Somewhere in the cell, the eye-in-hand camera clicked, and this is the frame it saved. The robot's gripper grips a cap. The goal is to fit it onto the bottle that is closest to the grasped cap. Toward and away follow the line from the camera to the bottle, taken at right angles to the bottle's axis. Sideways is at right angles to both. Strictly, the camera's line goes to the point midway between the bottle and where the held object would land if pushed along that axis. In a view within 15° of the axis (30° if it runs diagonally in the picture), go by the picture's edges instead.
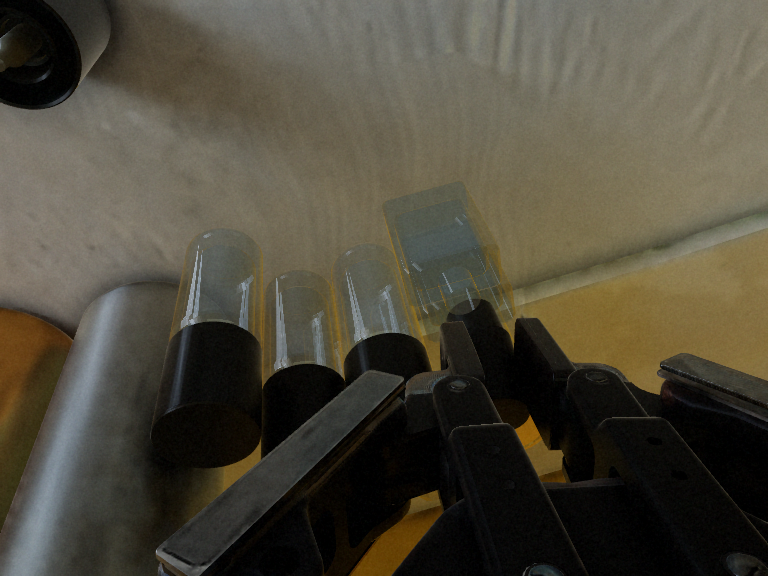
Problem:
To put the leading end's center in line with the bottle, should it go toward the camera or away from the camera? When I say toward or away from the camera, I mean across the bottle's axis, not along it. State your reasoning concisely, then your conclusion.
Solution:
Leading end at (481,344), bottle at (463,301)
Gap along the axis ≈ 18.5 mm
Pushed straight on, it lands at (465,306)
Its miss has a component of 6.3 px away from the camera
Scale that way ≈ 2.08 px/mm
Offset = 6.3 / 2.08 = 3.0 mm
=> Toward
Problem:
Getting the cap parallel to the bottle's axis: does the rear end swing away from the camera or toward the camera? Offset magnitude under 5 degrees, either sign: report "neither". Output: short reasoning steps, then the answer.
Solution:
If it were straight, the cap would be seen about 49° from end-on
It's seen about 51° from end-on
Its rear end leans 51 - 49 = 2° away from the camera, so its leading end points toward the camera
=> neither
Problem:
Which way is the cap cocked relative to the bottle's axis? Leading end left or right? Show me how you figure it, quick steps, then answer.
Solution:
Leading end at (481,344)
20 mm back along its center line: (492,396)
If it were straight, that would be at (500,392)
The difference has a component of 9.0 px left
At about 3.4 px/mm, that's 9.0 / 3.4 = 2.6 mm
Its rear end leans asin(2.6 / 20) = 7° that way, so its leading end points right
=> Right
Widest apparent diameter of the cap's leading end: 60 px
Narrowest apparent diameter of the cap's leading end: 37 px
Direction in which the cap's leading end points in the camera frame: [-0.05, -0.70, 0.72]
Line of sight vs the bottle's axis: 44 degrees
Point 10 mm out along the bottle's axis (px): (471,320)
